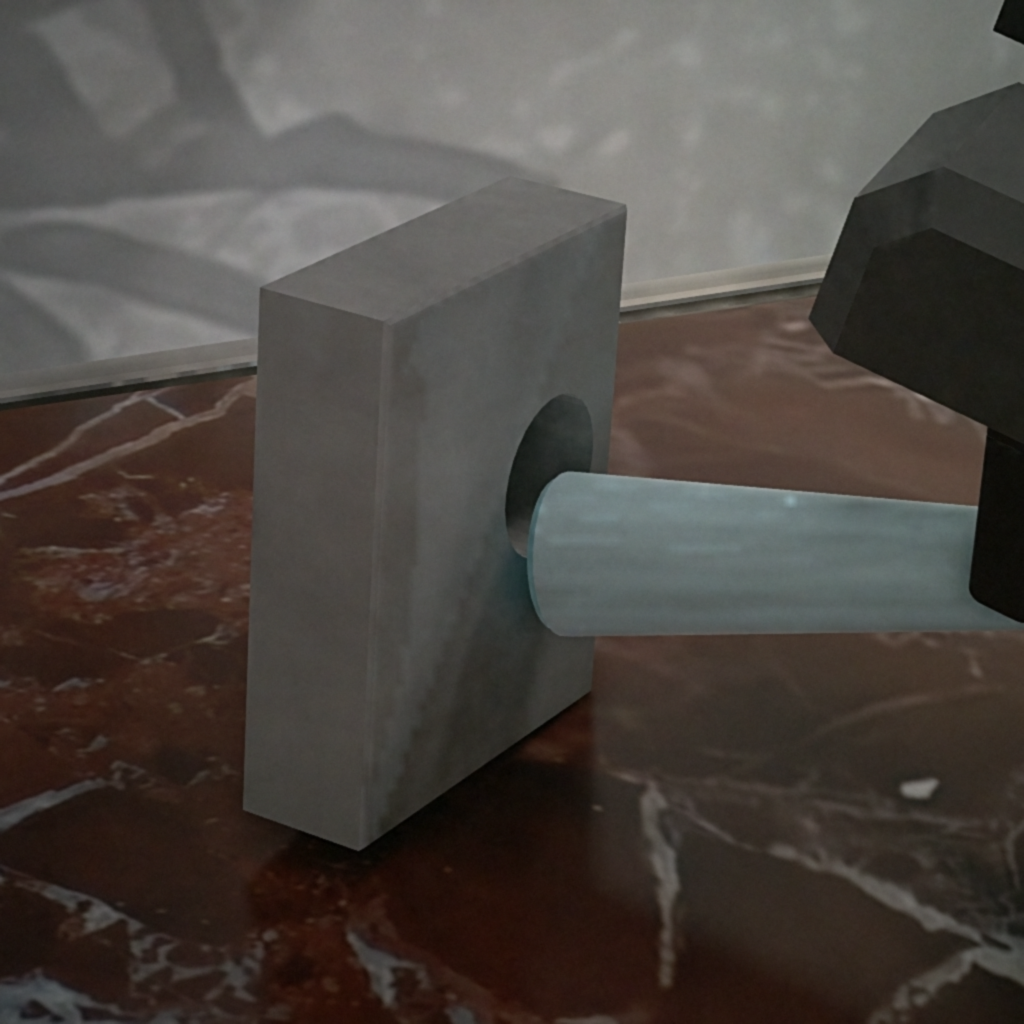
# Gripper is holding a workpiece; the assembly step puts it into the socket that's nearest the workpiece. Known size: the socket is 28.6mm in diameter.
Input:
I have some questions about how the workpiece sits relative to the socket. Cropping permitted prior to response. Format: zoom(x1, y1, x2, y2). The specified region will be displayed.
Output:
zoom(380, 270, 1010, 900)
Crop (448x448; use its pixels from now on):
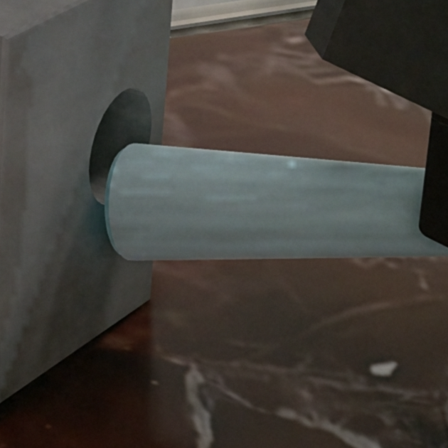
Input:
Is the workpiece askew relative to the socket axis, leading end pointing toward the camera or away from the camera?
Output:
Toward
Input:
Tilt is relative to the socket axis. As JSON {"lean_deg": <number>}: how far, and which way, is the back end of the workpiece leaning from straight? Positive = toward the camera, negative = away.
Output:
{"lean_deg": -2}
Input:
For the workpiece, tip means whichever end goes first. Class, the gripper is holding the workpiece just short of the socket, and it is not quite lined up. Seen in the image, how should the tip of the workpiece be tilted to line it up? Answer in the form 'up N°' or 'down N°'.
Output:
up 13°
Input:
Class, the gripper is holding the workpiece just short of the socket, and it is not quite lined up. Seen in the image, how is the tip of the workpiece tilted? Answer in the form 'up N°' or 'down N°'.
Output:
down 13°
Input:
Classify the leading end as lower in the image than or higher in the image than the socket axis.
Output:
Lower
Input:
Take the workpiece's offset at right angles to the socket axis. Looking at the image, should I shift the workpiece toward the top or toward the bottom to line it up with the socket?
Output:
Shift it toward the top of the image.
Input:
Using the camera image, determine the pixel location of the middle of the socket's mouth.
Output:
(120, 146)
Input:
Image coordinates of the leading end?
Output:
(121, 201)
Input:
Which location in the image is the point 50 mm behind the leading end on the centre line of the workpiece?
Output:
(321, 208)
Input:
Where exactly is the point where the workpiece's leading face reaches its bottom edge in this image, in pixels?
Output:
(117, 255)
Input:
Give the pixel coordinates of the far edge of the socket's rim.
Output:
(146, 154)
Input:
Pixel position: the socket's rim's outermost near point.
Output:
(94, 137)
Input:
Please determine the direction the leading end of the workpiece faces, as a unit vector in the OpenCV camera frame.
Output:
[-0.91, -0.03, 0.41]
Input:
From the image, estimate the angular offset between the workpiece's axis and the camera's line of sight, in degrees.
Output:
66 degrees
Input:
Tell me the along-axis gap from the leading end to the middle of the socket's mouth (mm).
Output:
4.3 mm
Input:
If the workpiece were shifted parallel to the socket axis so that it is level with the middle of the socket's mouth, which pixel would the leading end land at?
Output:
(105, 196)
